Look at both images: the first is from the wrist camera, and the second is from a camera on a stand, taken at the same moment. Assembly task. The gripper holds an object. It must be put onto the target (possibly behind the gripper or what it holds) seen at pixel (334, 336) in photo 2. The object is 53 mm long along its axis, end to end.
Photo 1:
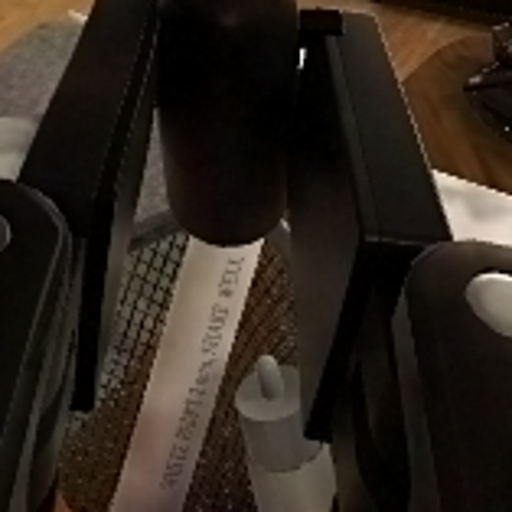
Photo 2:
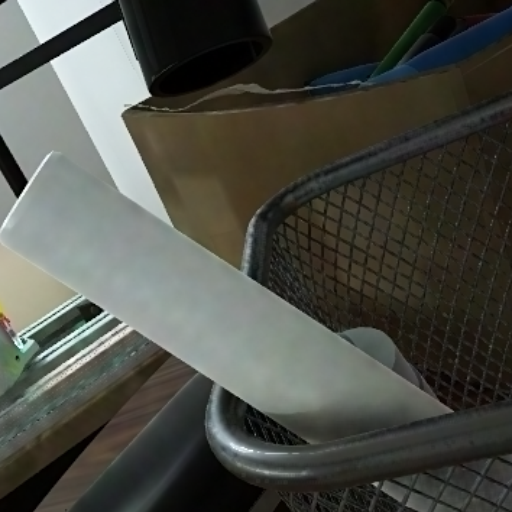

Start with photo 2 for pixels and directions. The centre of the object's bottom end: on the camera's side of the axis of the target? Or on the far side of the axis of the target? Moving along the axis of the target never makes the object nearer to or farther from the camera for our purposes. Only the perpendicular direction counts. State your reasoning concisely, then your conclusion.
Photo 2: leading end at (210,69), target at (334,336)
Photo 1: leading end at (228,186), target at (265,361)
Let g be the gap along the axis, d the offset away from photo 2's camera, and s the offset to the right in photo 2
s ≈ -1.0 mm
In photo 2 it looks 41.4 mm out along the axis: 0.87 g + 0.49 d = 41.4
In photo 1 it looks 23.8 mm out along the axis: 0.57 g - 0.76 d - 0.31 s = 23.8
Solving: g = 45.7 mm, d = 3.4 mm
Final answer: far side
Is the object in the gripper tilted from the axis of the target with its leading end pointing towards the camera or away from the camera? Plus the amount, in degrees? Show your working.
If it were straight, the object would be seen about 82° from end-on
It's seen about 106° from end-on
Its top leans 106 - 82 = 24° away from the camera, so its leading end points towards the camera
Final answer: towards, 24°
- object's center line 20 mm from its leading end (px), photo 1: (227,121)
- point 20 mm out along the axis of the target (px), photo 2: (287,227)
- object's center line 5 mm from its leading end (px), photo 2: (198,36)
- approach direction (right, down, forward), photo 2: [0.46, 0.82, 0.35]
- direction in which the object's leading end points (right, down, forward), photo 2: [0.33, 0.94, -0.04]
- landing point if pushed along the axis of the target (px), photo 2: (324,329)
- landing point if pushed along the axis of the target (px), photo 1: (280,370)
